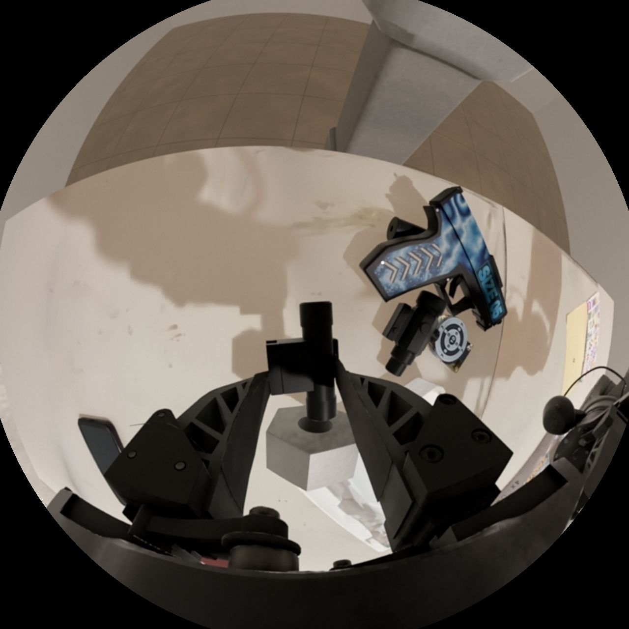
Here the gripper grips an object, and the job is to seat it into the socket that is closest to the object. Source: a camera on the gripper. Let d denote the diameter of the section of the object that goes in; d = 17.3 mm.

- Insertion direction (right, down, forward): [-0.08, 1.00, 0.06]
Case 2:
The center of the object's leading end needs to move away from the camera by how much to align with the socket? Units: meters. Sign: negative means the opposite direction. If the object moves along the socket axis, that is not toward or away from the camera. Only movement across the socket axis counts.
0.005
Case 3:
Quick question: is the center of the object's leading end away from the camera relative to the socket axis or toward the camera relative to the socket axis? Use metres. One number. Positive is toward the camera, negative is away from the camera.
0.005
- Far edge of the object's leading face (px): (322, 408)
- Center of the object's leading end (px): (322, 415)
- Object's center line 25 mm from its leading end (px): (319, 374)
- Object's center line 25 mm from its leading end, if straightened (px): (326, 374)
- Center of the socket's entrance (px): (315, 424)
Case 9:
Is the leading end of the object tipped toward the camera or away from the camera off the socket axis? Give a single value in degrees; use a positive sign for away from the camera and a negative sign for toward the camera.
-1
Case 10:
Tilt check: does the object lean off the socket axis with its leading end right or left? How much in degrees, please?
8 deg right
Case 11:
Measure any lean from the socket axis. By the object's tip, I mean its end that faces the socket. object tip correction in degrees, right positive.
-8
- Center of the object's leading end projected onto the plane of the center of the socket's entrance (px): (320, 428)
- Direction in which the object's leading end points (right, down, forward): [0.06, 1.00, 0.04]
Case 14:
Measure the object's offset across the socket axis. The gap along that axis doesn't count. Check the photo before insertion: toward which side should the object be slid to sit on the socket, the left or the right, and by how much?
The left, 3 mm
